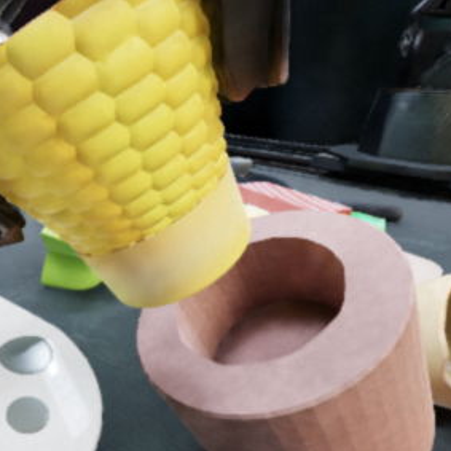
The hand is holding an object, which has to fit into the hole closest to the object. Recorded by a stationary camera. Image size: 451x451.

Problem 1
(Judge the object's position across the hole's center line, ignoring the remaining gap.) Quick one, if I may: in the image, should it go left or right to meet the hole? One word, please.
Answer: right
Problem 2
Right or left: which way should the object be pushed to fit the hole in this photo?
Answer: It should be pushed to the right.
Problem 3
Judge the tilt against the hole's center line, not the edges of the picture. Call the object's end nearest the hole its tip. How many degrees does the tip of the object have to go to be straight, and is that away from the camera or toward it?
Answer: 5°, away from the camera
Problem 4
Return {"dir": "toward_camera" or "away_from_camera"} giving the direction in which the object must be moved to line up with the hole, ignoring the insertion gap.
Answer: {"dir": "away_from_camera"}
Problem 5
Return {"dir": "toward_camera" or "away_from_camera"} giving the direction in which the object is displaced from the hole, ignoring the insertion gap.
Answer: {"dir": "toward_camera"}
